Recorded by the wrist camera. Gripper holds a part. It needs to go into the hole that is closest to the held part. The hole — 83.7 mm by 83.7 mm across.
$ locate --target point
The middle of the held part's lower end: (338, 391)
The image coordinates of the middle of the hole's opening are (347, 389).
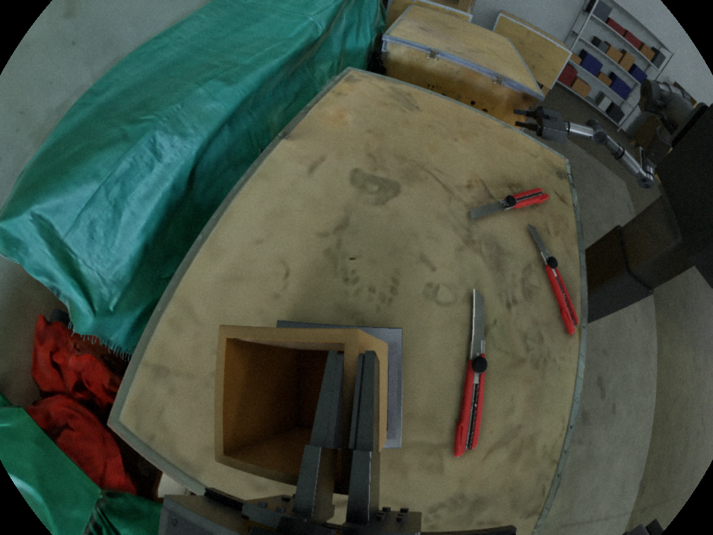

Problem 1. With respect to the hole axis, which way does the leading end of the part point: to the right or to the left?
right

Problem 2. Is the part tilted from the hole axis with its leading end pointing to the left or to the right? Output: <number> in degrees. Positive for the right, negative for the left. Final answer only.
20

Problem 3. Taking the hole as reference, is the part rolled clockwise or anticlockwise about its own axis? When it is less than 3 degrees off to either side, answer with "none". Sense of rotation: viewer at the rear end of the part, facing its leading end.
none

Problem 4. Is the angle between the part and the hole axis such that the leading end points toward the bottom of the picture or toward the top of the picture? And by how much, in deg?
up, 5 degrees

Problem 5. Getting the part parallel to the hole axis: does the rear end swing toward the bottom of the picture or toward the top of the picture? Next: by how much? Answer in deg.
up, 5 degrees

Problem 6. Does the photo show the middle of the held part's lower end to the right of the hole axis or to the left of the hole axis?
left

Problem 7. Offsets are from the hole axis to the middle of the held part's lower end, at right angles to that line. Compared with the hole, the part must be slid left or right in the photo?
Right

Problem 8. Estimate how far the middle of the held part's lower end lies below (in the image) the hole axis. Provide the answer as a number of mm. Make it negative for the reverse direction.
1.1
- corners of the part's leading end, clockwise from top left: (295, 341), (388, 343), (386, 441), (292, 431)
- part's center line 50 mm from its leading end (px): (314, 398)
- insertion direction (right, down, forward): [-0.10, 0.42, 0.90]
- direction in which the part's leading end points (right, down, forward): [0.24, 0.33, 0.91]
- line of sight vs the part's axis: 18 degrees
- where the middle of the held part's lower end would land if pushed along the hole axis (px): (336, 390)
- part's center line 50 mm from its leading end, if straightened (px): (341, 392)
